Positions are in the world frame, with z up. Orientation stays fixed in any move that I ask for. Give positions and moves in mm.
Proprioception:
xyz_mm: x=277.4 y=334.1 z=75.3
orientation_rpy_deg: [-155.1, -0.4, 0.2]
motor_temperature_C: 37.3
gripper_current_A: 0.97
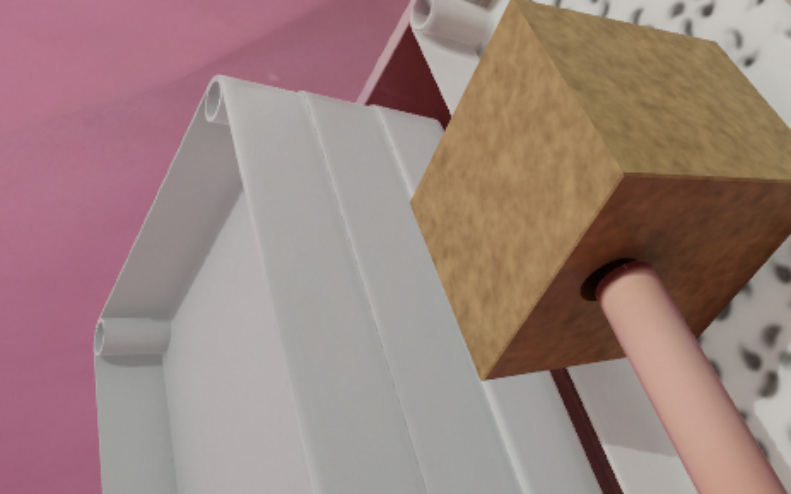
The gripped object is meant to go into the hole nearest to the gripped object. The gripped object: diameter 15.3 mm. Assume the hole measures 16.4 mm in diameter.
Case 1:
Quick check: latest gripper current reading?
0.97 A
